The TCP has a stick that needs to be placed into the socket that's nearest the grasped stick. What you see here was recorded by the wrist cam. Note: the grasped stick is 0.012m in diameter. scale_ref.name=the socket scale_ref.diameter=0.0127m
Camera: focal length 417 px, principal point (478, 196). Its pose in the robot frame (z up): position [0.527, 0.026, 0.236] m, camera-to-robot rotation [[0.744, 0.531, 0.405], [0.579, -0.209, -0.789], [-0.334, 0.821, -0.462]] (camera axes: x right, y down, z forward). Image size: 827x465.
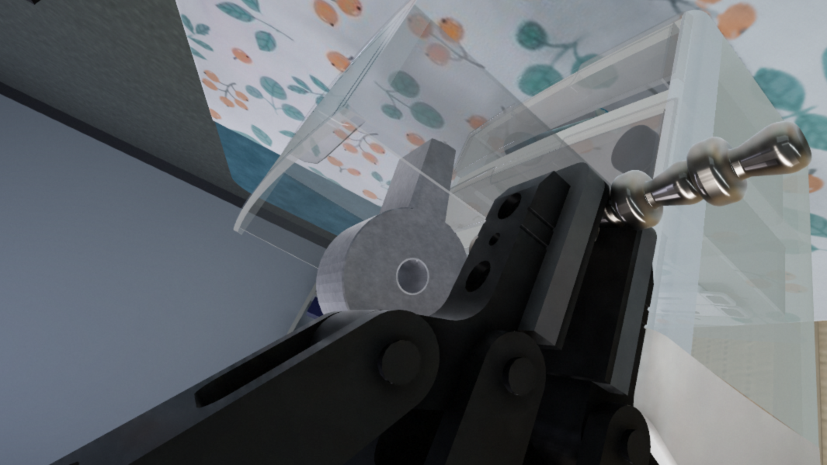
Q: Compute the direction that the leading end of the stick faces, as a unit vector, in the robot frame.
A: [0.01, -0.99, 0.14]
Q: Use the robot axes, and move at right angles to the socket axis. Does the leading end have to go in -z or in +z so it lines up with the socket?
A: +z
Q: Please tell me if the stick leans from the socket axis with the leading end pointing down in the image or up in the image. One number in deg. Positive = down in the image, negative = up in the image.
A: 7
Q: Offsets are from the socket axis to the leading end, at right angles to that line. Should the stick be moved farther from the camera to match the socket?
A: Yes
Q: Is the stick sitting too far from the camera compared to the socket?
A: No
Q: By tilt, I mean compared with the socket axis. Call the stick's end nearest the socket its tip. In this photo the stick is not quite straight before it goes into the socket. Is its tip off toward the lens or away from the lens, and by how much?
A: Toward the lens, 4°
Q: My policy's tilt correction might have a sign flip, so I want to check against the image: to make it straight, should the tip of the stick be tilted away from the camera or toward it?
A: The tip should be tilted away from the camera.
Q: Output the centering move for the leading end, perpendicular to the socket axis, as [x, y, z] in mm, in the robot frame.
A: [3.9, 0.0, 1.6]
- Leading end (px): (482, 254)
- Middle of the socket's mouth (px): (412, 276)
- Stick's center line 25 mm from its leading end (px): (546, 232)
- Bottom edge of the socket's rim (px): (414, 293)
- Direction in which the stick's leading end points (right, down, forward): [-0.62, 0.32, 0.72]
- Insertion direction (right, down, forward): [-0.58, 0.21, 0.79]
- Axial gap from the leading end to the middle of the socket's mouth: 49.8 mm
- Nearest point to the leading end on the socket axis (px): (491, 266)
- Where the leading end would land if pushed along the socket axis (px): (406, 267)
